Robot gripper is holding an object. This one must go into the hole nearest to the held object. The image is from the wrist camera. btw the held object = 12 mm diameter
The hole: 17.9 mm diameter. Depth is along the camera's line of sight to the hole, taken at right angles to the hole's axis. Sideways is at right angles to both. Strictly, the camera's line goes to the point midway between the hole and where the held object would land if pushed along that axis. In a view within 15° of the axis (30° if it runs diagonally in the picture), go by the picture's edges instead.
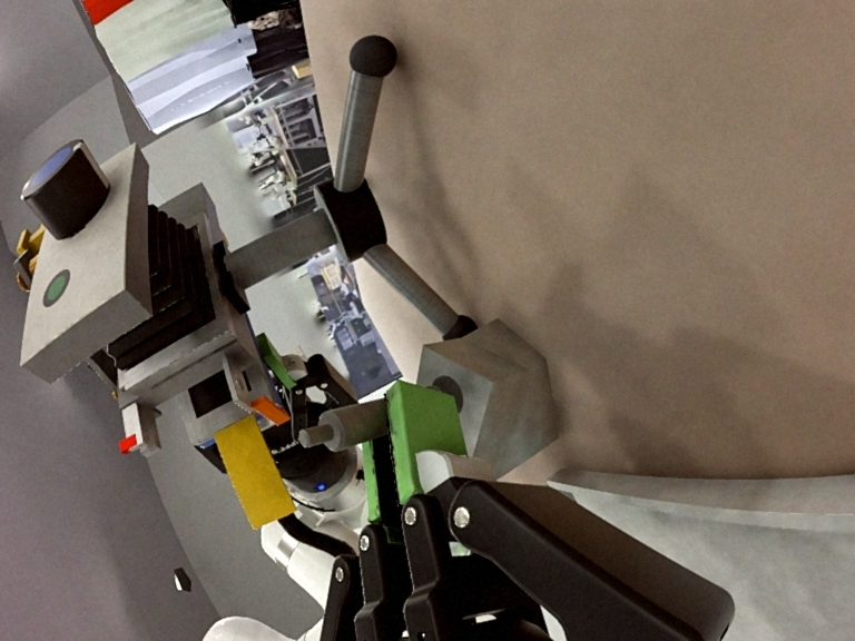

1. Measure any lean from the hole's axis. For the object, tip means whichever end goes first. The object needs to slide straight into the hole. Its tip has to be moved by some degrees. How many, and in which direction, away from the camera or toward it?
9 degrees, toward the camera.

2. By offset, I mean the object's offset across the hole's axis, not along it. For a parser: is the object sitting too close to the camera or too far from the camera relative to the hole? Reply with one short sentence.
It is too close to the camera.

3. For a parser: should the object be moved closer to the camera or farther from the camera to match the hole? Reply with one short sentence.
It should be moved farther from the camera.
